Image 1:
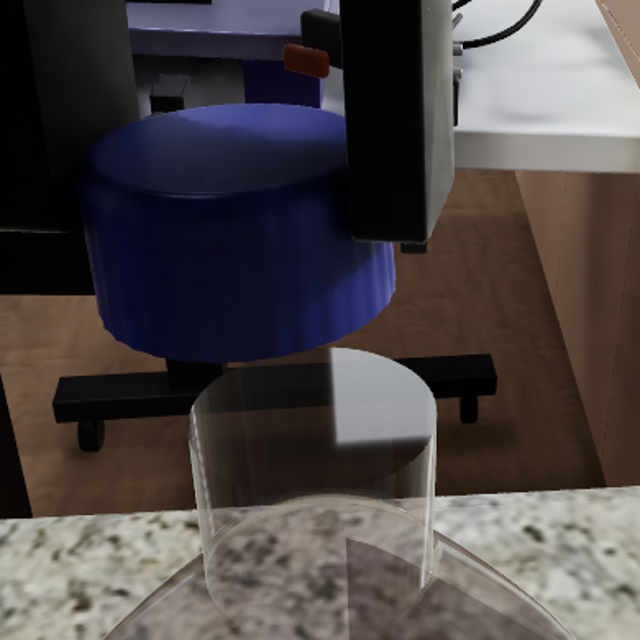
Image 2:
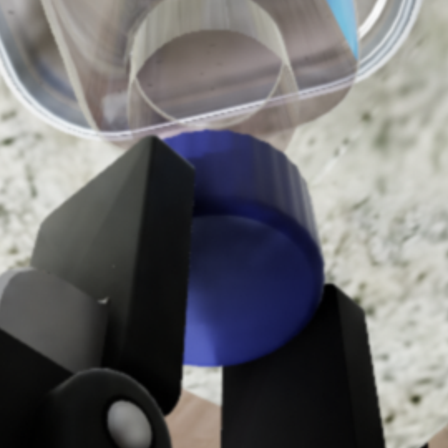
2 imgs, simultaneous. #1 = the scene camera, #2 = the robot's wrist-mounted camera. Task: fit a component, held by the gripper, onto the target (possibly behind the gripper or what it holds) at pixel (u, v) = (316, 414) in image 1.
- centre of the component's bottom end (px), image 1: [252, 289]
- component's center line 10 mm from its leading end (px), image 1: [241, 205]
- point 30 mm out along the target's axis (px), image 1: [304, 153]
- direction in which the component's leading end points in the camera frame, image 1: [-0.03, 0.88, 0.47]
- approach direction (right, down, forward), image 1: [-0.10, 0.85, 0.51]
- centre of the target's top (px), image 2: [213, 112]
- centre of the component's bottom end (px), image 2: [209, 219]
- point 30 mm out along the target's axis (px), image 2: [225, 218]
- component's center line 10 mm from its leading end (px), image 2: [212, 262]
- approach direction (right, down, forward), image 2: [-0.07, -0.54, 0.84]
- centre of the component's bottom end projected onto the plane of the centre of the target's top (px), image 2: [206, 190]
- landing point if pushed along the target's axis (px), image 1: [257, 354]

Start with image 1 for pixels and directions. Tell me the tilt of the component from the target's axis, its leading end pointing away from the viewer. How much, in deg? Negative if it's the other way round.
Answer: -4

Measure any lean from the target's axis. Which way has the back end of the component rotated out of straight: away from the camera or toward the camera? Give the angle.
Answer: Away from the camera, 4°

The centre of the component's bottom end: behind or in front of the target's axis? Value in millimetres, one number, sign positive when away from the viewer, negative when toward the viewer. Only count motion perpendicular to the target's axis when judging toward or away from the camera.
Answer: +12.1

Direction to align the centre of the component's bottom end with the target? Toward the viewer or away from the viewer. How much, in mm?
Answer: 12.1 mm toward

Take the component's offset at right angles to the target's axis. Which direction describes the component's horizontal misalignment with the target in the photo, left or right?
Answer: Left

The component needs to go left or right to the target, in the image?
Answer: Right

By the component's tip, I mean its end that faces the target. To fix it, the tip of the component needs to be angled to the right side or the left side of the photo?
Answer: It needs to be angled to the left side.

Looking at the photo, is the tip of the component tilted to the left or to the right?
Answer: To the right.
